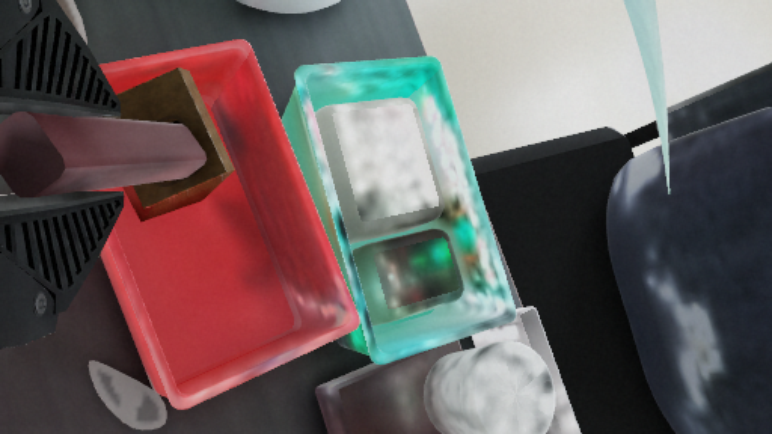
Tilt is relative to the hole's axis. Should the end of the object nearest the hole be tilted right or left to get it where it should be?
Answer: left

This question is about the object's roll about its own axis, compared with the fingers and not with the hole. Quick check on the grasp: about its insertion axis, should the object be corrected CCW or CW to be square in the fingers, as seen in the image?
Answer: CW

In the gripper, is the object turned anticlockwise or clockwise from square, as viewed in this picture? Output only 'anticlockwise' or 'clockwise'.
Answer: anticlockwise

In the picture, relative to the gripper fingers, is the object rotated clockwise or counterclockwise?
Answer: It's rotated counterclockwise.

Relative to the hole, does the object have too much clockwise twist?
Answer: No.

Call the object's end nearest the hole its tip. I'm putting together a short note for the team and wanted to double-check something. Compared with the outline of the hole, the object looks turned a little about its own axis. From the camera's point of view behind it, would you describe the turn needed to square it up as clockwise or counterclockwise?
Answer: Clockwise

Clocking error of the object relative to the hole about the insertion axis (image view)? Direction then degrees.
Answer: CCW 12 deg

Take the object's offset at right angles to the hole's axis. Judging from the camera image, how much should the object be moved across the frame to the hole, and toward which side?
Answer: 5.7 mm toward the left

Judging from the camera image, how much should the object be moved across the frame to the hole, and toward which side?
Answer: 5.7 mm toward the left
